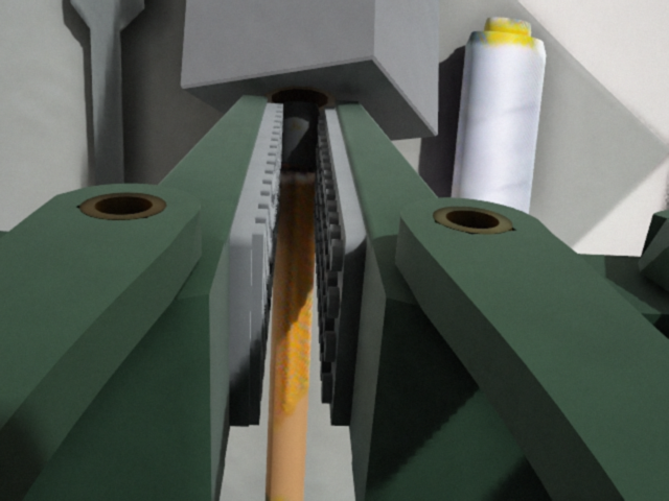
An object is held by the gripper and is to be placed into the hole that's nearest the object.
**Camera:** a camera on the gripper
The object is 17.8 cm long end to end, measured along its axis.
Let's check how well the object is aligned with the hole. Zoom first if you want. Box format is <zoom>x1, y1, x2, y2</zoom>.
<zoom>200, 60, 400, 260</zoom>
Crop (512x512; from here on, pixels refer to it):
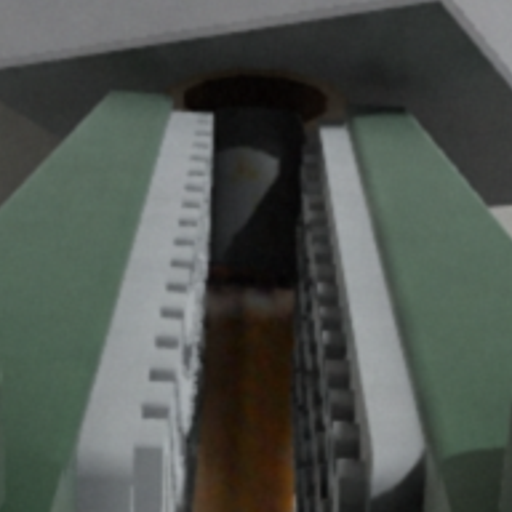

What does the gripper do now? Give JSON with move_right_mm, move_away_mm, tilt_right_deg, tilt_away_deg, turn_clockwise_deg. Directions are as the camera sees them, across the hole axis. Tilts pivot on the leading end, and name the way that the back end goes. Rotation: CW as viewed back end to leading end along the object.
{"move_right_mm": -0.2, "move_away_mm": 1.7, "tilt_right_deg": 0, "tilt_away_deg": -17, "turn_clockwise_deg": 0}
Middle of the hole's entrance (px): (256, 102)
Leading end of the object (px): (258, 110)
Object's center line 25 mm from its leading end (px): (244, 442)
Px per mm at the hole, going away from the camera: 4.9
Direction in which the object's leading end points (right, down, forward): [0.05, -0.99, -0.15]
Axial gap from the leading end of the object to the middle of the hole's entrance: 1 mm
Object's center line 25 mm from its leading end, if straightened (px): (244, 440)
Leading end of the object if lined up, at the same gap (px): (255, 119)
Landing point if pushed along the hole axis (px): (258, 94)
